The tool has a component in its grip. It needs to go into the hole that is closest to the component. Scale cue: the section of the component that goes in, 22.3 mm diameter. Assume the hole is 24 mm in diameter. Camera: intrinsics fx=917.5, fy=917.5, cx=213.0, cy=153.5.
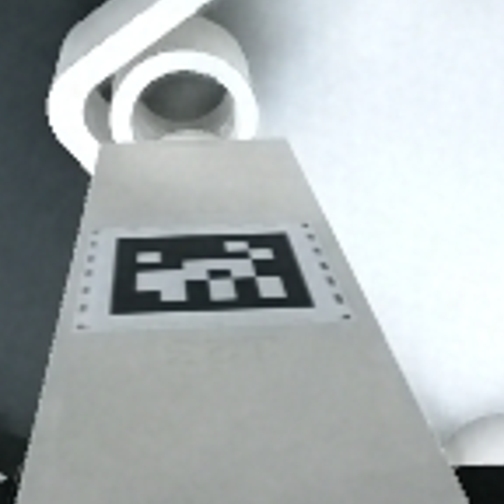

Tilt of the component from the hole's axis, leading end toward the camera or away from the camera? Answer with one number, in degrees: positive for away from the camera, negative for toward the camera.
10
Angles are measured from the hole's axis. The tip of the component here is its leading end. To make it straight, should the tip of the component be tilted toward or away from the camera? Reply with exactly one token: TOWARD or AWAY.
TOWARD
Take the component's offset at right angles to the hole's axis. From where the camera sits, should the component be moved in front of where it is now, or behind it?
behind
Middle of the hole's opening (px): (185, 122)
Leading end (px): (190, 179)
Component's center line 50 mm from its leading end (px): (201, 290)
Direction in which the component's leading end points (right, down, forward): [-0.06, -0.28, 0.96]
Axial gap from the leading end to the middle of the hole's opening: 3.0 cm
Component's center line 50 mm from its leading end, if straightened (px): (203, 343)
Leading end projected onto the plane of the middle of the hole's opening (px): (185, 114)
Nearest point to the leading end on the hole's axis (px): (190, 187)
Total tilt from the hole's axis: 10°
